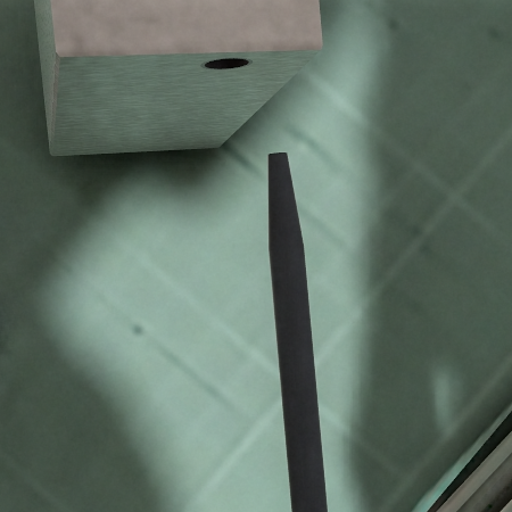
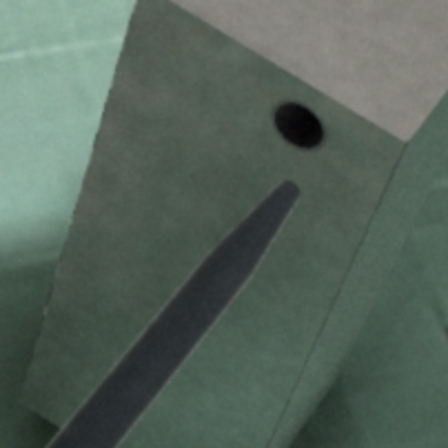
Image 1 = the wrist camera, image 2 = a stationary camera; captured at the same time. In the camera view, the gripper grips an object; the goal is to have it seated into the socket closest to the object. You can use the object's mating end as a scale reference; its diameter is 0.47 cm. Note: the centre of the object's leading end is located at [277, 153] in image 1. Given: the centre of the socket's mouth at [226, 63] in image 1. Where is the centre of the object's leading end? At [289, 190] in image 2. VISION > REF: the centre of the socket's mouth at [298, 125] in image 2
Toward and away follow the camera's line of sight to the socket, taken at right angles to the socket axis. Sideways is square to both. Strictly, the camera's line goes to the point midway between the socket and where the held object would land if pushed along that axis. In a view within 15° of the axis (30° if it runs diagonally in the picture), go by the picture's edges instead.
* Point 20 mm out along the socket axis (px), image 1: [240, 217]
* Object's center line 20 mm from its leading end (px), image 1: [291, 309]
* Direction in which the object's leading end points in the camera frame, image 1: [-0.09, -0.99, -0.07]
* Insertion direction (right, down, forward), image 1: [-0.09, -0.99, -0.07]
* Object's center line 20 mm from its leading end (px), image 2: [185, 319]
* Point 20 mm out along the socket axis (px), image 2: [202, 239]
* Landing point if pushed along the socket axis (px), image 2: [347, 119]
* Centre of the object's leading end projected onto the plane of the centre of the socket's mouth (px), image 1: [268, 54]
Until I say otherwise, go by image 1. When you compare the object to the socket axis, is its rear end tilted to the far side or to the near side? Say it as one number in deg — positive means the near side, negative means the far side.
0
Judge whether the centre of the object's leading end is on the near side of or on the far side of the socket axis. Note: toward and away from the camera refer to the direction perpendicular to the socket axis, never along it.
Near side
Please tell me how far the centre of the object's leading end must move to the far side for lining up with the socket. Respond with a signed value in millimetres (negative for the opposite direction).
+3.5
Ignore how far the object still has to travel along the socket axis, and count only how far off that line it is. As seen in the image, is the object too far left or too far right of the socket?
Too far right
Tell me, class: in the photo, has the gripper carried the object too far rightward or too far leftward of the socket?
It has carried it too far rightward.
